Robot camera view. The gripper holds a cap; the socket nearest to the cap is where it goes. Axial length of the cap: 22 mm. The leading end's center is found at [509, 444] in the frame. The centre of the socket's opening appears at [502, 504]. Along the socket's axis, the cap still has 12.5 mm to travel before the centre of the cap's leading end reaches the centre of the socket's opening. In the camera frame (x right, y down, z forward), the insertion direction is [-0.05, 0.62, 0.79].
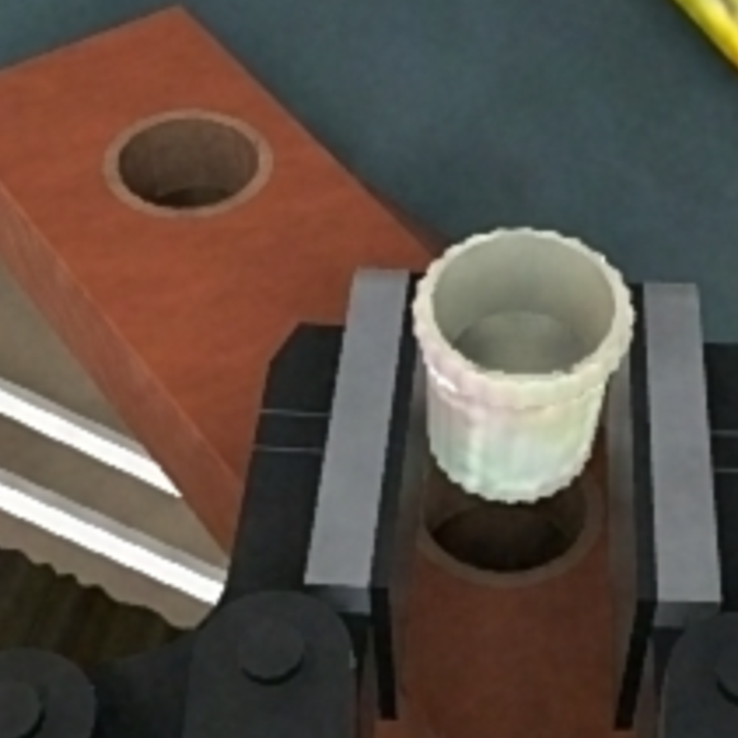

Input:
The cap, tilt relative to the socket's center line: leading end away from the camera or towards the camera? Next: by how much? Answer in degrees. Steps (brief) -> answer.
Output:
Leading end at [509, 444]
20 mm back along its center line: [516, 314]
If it were straight, that would be at [517, 305]
The difference has a component of 9.1 px towards the camera
At about 7.92 px/mm, that's 9.1 / 7.92 = 1.1 mm
Its back end leans asin(1.1 / 20) = 3° that way, so its leading end points away from the camera
Final answer: 3° away
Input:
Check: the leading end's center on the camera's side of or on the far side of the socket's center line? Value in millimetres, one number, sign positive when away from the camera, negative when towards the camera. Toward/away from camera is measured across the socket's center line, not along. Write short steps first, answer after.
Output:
Leading end at [509, 444], socket at [502, 504]
Gap along the axis ≈ 12.5 mm
Pushed straight in, it lands at [505, 517]
Its miss has a component of 12.5 px towards the camera
Scale that way ≈ 7.39 px/mm
Offset = 12.5 / 7.39 = 1.7 mm
Final answer: -1.7
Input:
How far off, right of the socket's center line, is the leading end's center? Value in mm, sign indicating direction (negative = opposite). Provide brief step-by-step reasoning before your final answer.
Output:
Leading end at [509, 444], socket at [502, 504]
Gap along the axis ≈ 12.5 mm
Pushed straight in, it lands at [505, 517]
Its miss has a component of 3.3 px right
Scale that way ≈ 9.21 px/mm
Offset = 3.3 / 9.21 = 0.4 mm
Final answer: +0.4
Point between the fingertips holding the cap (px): [519, 392]
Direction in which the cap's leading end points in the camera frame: [-0.04, 0.57, 0.82]
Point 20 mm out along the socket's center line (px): [509, 382]
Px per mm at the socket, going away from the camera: 7.3
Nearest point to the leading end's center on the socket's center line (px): [506, 431]
